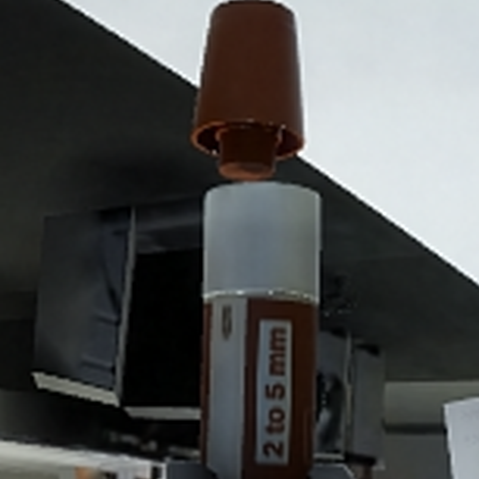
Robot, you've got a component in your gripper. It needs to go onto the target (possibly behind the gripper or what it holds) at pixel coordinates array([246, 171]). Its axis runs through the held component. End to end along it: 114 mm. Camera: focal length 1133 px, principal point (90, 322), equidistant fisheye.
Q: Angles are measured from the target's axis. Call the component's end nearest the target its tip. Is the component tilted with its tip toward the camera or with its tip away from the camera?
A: It's tilted 4° with its tip toward the camera.
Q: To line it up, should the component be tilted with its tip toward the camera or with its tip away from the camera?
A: Tilt it 4° with its tip away from the camera.
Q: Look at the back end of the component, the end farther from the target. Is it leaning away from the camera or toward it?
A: Away
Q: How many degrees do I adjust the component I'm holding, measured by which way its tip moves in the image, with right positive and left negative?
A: 2°
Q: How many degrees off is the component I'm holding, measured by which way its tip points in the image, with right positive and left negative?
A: -2°
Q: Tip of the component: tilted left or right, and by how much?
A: Left by 2°
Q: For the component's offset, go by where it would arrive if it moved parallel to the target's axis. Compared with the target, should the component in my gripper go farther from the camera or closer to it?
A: It should go farther from the camera.
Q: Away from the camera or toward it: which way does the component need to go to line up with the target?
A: away
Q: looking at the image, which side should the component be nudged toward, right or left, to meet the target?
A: left
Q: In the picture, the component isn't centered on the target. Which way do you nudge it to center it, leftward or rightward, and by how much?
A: Leftward, 2.7 mm
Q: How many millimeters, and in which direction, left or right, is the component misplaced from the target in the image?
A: 2.7 mm, right
